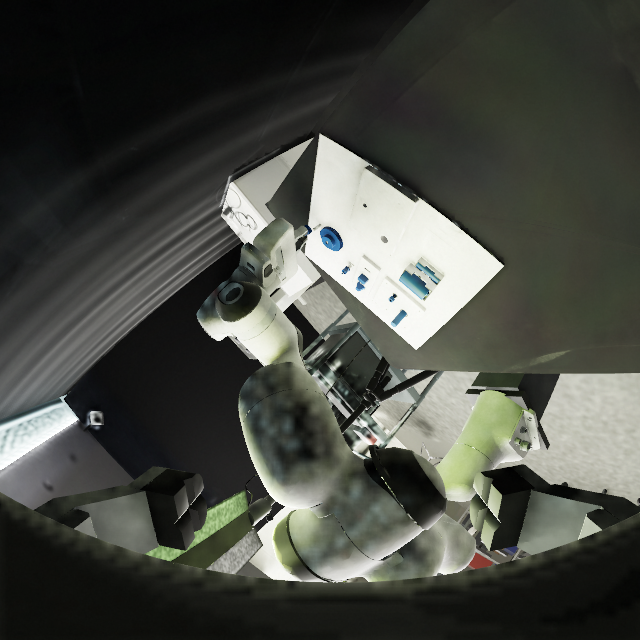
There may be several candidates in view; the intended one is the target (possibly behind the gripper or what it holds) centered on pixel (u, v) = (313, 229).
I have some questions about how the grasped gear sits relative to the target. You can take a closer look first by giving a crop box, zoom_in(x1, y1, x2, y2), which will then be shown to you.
zoom_in(250, 170, 350, 270)
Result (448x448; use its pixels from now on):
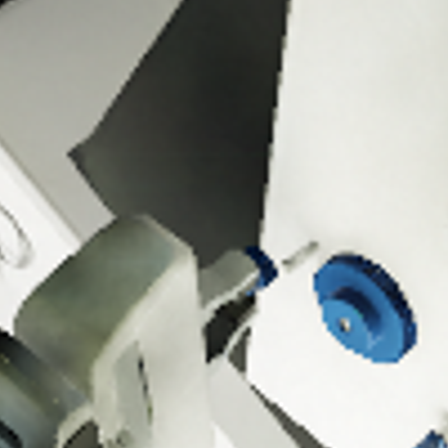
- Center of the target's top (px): (285, 268)
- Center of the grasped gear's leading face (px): (264, 261)
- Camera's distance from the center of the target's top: 74.3 cm
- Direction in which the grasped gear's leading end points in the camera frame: [0.68, -0.70, 0.23]
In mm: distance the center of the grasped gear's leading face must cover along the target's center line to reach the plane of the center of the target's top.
Can't tell exactly from this far: probably 0 to 44 mm. A closer look would help.
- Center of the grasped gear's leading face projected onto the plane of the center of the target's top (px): (276, 252)
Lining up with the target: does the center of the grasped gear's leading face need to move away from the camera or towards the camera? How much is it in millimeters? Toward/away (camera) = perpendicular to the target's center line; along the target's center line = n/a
Can't tell exactly from this view: somewhere between 7.0 mm towards and 11.0 mm away. I'd look again from closer, or from another side.
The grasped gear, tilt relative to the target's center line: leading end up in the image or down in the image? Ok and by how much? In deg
Hard to tell from this view: somewhere between 10° up and 19° down. A closer look or another angle would help.
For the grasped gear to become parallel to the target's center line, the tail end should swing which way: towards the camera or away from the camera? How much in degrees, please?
Can't tell exactly from this view: probably between 20° towards and 9° away. A closer look or another angle would help.
